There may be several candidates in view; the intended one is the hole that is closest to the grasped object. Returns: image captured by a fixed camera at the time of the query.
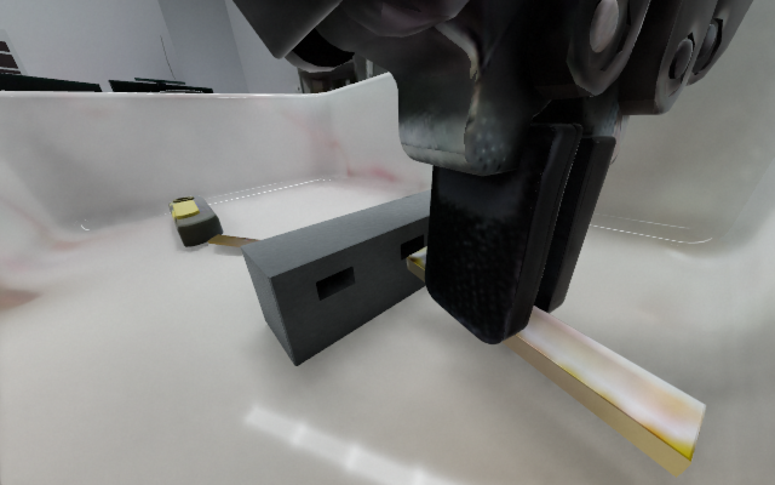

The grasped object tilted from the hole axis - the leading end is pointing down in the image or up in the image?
up

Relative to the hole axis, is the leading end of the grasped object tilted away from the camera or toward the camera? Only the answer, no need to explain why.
away

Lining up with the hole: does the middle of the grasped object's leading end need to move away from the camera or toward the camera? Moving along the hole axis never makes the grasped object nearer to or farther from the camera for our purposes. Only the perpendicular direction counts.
away

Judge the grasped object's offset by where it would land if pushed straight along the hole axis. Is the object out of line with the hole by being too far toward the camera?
Yes

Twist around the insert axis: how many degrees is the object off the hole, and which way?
8°, counterclockwise

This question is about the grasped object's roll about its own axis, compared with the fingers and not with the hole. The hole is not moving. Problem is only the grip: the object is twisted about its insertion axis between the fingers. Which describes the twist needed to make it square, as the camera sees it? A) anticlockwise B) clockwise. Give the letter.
B

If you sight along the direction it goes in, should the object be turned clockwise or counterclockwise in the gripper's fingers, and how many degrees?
Clockwise, 11 degrees
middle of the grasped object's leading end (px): (418, 255)
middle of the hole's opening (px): (412, 246)
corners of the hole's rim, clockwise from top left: (400, 244), (424, 234), (424, 249), (401, 260)
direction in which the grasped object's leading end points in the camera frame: [-0.53, -0.37, 0.77]
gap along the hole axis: 5 mm
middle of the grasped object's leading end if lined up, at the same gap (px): (423, 250)
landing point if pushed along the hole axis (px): (407, 251)
